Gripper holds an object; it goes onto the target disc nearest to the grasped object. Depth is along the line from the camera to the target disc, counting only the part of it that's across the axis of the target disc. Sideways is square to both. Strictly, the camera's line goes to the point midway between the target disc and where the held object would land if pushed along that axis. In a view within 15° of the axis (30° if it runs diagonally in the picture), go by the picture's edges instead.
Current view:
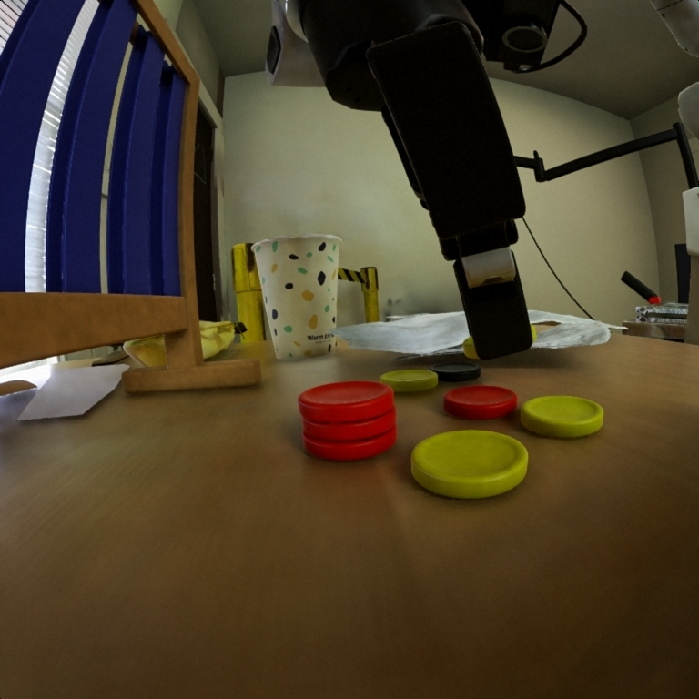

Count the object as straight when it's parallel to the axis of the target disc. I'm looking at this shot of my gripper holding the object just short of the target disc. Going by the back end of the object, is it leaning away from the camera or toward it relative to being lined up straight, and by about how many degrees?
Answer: Toward the camera, 6°
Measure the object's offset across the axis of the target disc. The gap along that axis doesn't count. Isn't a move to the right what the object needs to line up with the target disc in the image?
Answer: No
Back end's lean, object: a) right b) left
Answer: b
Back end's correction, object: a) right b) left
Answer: a
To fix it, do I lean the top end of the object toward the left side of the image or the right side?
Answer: Right side
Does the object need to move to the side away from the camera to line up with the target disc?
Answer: No
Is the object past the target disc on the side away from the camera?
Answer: Yes
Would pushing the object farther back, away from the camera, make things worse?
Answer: Yes
